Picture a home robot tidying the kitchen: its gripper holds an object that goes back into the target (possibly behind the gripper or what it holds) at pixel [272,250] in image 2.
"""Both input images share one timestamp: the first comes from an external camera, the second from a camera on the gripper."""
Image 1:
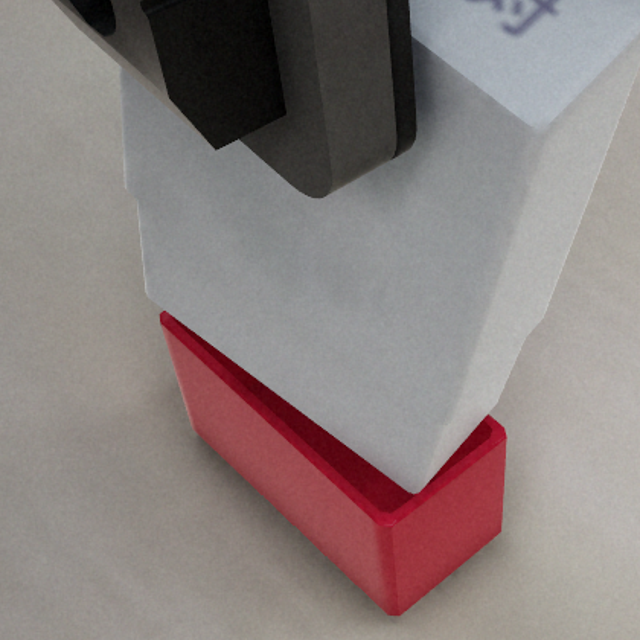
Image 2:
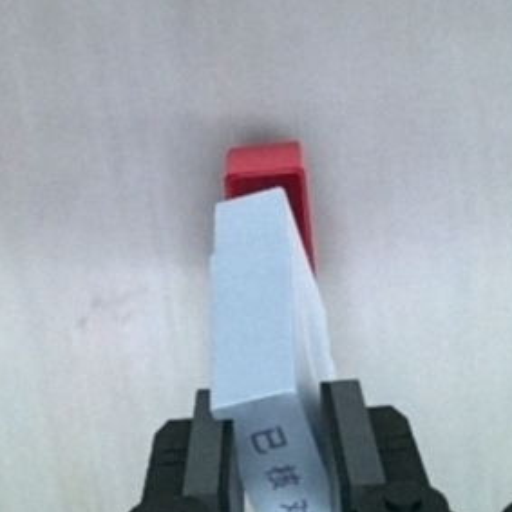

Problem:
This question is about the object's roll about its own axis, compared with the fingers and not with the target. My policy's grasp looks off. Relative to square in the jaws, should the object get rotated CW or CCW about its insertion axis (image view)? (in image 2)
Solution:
CW

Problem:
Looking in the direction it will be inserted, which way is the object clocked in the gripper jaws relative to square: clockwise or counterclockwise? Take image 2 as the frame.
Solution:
Counterclockwise

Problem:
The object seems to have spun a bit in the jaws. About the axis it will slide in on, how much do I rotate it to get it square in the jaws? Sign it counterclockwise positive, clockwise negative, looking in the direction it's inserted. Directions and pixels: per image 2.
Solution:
-13°

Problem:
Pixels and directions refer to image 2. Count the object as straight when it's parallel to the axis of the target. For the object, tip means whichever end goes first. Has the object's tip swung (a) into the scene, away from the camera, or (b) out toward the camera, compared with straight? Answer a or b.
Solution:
b

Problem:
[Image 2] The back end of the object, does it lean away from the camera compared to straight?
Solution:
Yes

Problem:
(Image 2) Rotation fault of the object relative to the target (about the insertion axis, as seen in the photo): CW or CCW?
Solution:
CCW

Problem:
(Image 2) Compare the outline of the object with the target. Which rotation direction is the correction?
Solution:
Clockwise

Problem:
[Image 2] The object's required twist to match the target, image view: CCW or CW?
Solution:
CW
